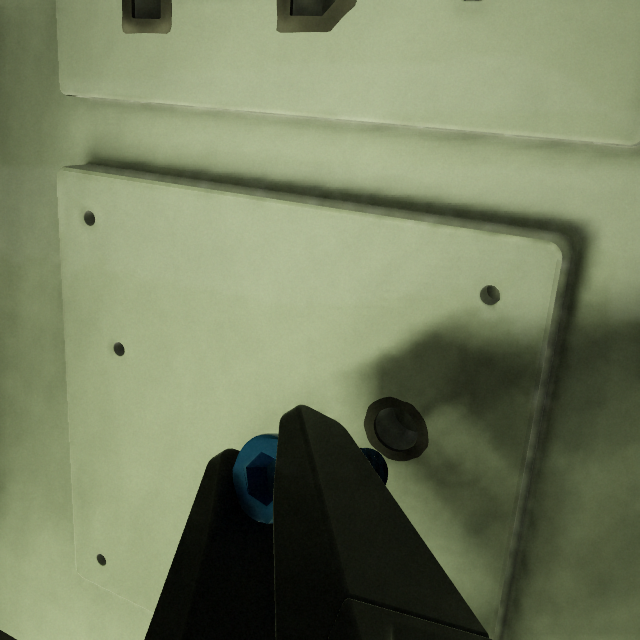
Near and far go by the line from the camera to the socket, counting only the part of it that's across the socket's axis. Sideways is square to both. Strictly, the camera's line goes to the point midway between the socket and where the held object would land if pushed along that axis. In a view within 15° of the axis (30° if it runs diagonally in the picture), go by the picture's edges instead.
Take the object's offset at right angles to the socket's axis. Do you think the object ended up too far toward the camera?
No
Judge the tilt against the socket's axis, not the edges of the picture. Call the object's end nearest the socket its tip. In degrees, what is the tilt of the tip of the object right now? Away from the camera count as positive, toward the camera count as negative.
+10°
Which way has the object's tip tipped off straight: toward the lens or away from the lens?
Away from the lens, by 10°.
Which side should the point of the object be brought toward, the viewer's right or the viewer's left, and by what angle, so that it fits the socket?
The viewer's left, 21°
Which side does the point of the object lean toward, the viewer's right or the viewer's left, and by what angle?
The viewer's right, 21°
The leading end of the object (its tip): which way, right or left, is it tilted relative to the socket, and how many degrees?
Right, 21°
